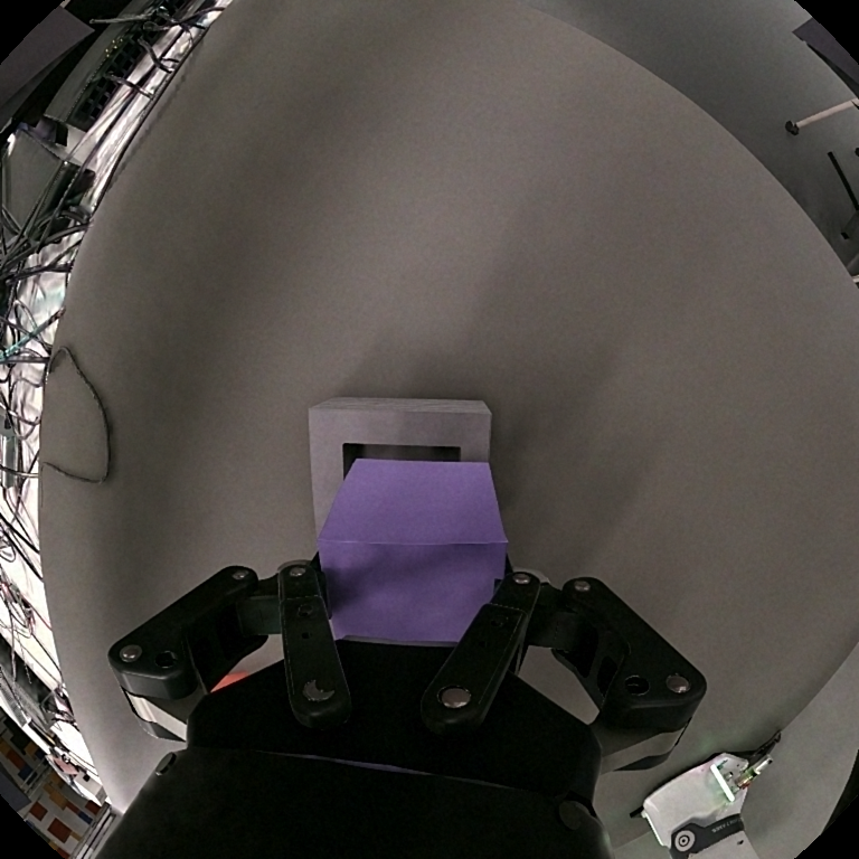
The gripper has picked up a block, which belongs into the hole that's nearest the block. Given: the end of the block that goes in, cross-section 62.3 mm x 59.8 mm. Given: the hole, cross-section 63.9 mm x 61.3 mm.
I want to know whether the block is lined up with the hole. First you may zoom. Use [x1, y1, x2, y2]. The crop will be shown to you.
[270, 340, 580, 650]
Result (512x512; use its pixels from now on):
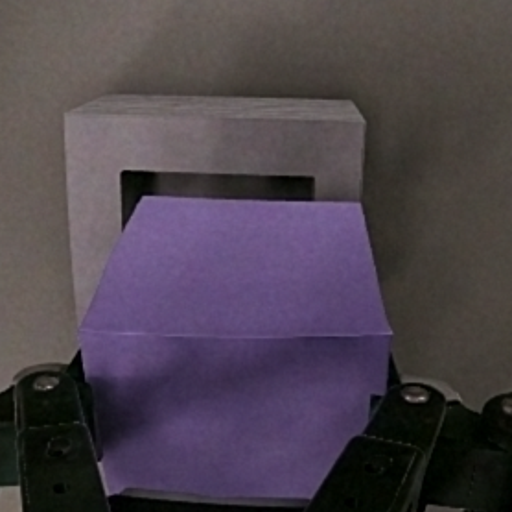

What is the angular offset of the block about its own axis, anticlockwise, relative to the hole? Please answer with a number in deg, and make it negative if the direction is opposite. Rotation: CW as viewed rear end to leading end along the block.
0.2

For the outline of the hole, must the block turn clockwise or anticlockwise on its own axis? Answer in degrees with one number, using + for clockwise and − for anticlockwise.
0.2

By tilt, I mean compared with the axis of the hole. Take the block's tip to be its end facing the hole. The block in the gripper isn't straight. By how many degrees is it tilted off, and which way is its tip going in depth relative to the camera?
6.9°, tip toward the camera

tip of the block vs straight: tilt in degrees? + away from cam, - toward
-6.9°

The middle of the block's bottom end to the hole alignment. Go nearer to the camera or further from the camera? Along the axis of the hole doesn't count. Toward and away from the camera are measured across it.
Further

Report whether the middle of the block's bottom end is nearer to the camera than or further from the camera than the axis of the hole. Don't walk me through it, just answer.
Nearer

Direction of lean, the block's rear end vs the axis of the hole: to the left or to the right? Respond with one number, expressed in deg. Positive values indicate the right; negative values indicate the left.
1.4
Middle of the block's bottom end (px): (251, 291)
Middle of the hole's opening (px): (216, 263)
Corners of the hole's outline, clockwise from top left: (119, 169), (320, 176), (311, 350), (128, 340)
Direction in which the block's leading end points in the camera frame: [0.05, -0.32, 0.95]
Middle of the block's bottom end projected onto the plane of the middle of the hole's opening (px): (256, 262)
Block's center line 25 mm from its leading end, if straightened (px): (245, 332)
